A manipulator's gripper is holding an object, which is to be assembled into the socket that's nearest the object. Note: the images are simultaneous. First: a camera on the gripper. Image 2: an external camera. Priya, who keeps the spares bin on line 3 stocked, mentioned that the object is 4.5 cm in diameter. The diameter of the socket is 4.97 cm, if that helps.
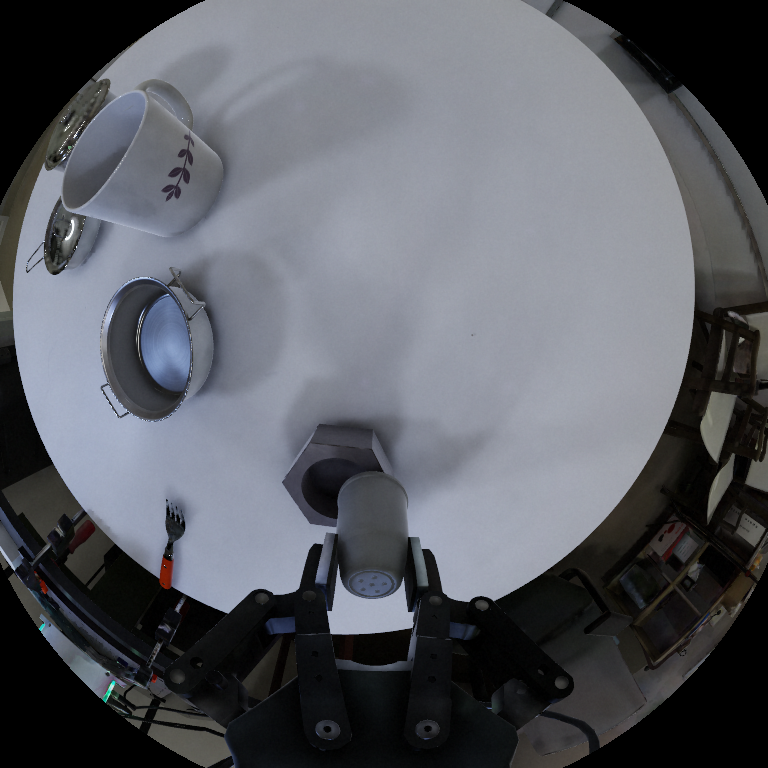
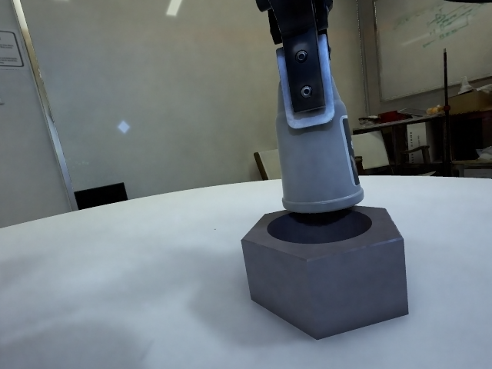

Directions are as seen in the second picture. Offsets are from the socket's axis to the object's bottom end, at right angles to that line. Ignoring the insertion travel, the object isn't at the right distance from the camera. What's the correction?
Bring it closer to the camera.
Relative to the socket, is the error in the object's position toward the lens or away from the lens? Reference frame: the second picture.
Away from the lens
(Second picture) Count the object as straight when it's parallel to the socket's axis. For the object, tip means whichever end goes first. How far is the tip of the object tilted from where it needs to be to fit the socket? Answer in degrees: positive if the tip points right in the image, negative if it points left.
+1.7°
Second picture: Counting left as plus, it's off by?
-4 mm
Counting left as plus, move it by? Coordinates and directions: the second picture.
4 mm
